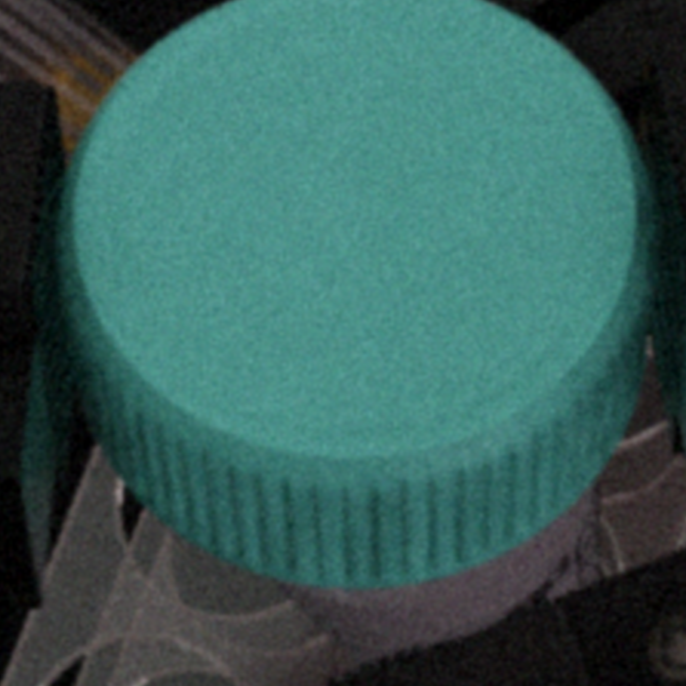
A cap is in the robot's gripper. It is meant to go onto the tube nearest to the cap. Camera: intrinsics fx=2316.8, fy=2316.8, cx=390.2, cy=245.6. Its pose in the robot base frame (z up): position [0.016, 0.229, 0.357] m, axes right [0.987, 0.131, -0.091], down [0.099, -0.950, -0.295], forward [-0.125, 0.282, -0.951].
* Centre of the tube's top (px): [384, 397]
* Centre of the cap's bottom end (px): [359, 323]
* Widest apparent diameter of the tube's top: 417 px
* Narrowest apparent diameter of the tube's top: 401 px
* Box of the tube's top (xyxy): [179, 202, 591, 605]
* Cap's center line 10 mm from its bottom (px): [356, 238]
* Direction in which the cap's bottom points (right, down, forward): [0.01, 0.51, 0.86]
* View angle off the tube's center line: 14°
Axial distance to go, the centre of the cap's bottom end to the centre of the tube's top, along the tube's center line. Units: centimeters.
Can't tell exactly when looking along the axis: about 1.50 to 3.20 cm. A side view would help.
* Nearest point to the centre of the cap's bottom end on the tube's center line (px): [355, 324]
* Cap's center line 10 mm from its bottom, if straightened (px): [341, 276]
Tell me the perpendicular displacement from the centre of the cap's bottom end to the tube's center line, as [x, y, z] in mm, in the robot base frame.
[-0.3, -0.1, 0.0]
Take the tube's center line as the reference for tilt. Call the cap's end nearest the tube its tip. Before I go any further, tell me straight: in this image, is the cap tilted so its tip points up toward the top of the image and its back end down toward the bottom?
No
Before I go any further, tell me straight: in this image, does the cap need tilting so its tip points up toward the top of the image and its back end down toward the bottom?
Yes
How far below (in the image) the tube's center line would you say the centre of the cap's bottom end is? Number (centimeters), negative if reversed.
-0.01
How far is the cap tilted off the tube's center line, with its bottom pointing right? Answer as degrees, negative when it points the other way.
-5
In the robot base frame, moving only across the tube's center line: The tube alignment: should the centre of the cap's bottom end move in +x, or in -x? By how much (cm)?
-x, 0.03 cm
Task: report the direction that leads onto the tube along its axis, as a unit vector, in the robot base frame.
[0.00, 0.00, -1.00]
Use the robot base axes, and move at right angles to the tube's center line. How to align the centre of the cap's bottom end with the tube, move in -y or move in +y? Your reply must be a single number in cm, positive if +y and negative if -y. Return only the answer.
-0.01
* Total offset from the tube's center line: 0.03 cm
